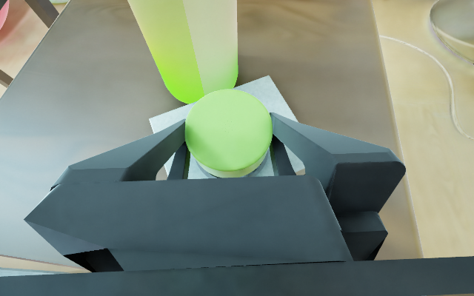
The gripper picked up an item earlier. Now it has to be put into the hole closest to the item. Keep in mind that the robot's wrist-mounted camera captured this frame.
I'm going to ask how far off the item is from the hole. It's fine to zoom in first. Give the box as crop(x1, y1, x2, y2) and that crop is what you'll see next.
crop(150, 90, 310, 250)
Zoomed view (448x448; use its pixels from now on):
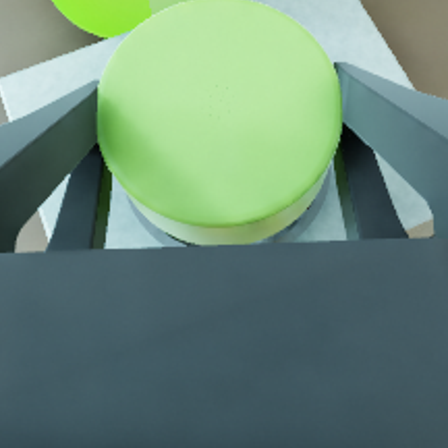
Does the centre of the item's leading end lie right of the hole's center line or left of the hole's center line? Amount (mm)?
left, 0.5 mm
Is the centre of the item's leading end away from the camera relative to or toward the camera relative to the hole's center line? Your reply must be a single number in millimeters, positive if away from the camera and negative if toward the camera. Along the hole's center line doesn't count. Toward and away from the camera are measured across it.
-4.6
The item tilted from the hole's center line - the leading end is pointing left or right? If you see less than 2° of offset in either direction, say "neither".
neither
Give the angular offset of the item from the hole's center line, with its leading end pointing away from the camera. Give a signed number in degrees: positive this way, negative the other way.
+5
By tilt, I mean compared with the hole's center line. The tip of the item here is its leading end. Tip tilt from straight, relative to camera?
5° away from the camera.
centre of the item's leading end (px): (223, 141)
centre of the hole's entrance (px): (226, 161)
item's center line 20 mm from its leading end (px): (218, 106)
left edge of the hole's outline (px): (132, 169)
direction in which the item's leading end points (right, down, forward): [0.01, 0.31, 0.95]
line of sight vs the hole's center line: 23°
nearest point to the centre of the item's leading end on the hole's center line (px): (223, 123)
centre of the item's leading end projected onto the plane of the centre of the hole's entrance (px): (226, 178)
